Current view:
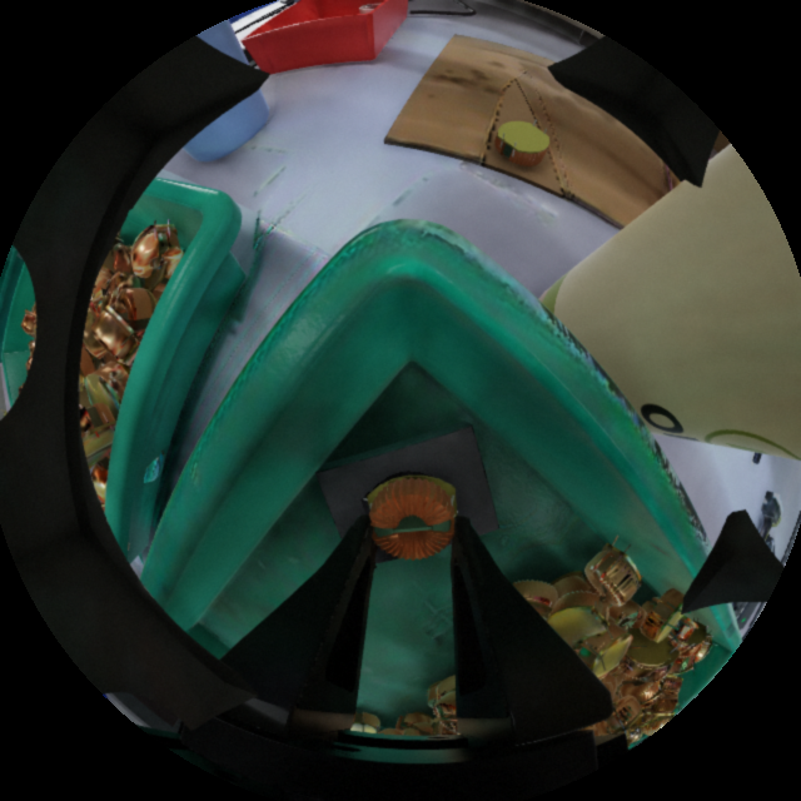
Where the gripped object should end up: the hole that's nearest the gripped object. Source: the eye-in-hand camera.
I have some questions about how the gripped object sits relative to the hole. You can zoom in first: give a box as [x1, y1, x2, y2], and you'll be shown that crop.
[330, 410, 490, 570]
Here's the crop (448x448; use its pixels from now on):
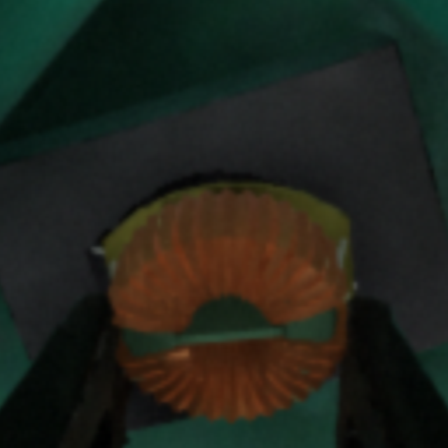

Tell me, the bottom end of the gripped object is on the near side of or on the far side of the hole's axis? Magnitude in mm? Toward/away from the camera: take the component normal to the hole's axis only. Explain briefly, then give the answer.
Leading end at (228, 273), hole at (221, 275)
Gap along the axis ≈ 4.4 mm
Pushed straight in, it lands at (228, 261)
Its miss has a component of 14.0 px to the near side
Scale that way ≈ 6.45 px/mm
Offset = 14.0 / 6.45 = 2.2 mm
Final answer: 2.2 mm to the near side

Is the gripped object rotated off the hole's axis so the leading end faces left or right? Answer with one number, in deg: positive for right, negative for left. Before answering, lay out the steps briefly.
Leading end at (228, 273)
10 mm back along its center line: (226, 314)
If it were straight, that would be at (228, 303)
The difference has a component of 2.2 px left
At about 8.02 px/mm, that's 2.2 / 8.02 = 0.3 mm
Its rear end leans asin(0.3 / 10) = 2° that way, so its leading end points right
Final answer: 2

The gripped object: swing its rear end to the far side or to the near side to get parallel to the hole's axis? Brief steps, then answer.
Leading end at (228, 273)
10 mm back along its center line: (226, 314)
If it were straight, that would be at (228, 303)
The difference has a component of 11.1 px to the far side
At about 7.13 px/mm, that's 11.1 / 7.13 = 1.6 mm
Its rear end leans asin(1.6 / 10) = 9° that way, so its leading end points to the near side
Final answer: Near side

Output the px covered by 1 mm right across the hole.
7.0
